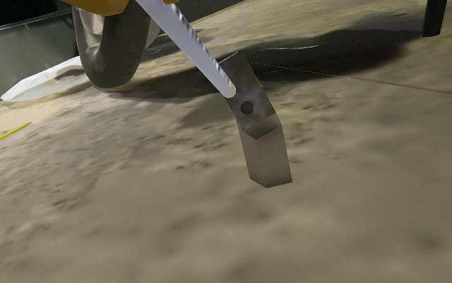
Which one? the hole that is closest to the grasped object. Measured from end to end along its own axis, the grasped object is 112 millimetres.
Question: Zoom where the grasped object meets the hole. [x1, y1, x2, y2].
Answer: [180, 40, 280, 140]
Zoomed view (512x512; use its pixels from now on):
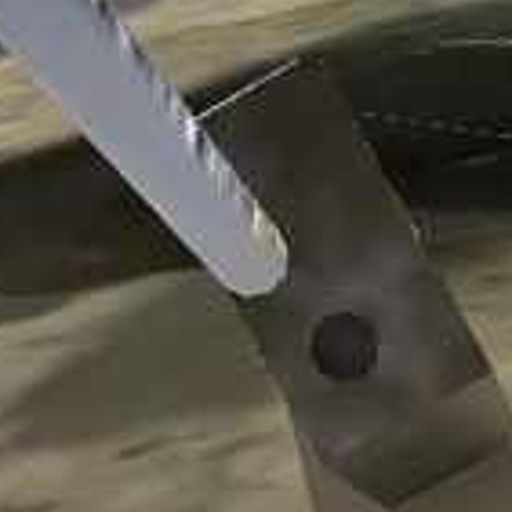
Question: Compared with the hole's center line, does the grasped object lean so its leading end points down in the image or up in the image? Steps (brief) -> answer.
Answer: Leading end at [252, 260]
50 mm back along its center line: [83, 53]
If it were straight, that would be at [96, 92]
The difference has a component of 40.8 px up in the image
At about 16.95 px/mm, that's 40.8 / 16.95 = 2.4 mm
Its rear end leans asin(2.4 / 50) = 3° that way, so its leading end points down in the image
=> Down
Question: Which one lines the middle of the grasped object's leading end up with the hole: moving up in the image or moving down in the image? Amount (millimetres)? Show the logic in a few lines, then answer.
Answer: Leading end at [252, 260], hole at [344, 346]
Gap along the axis ≈ 32.6 mm
Pushed straight in, it lands at [312, 325]
Its miss has a component of 22.5 px up in the image
Scale that way ≈ 10.11 px/mm
Offset = 22.5 / 10.11 = 2.2 mm
=> Down, 2.2 mm
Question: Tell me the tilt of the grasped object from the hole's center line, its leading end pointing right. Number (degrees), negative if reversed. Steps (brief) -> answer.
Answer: Leading end at [252, 260]
50 mm back along its center line: [83, 53]
If it were straight, that would be at [96, 92]
The difference has a component of 13.3 px left
At about 16.73 px/mm, that's 13.3 / 16.73 = 0.8 mm
Its rear end leans asin(0.8 / 50) = 1° that way, so its leading end points right
=> +1
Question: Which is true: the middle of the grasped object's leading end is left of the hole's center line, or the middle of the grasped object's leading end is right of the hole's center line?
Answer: Left
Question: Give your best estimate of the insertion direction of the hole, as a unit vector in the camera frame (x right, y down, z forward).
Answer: [0.19, 0.07, 0.98]
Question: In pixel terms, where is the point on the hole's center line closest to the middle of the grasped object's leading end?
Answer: [290, 286]
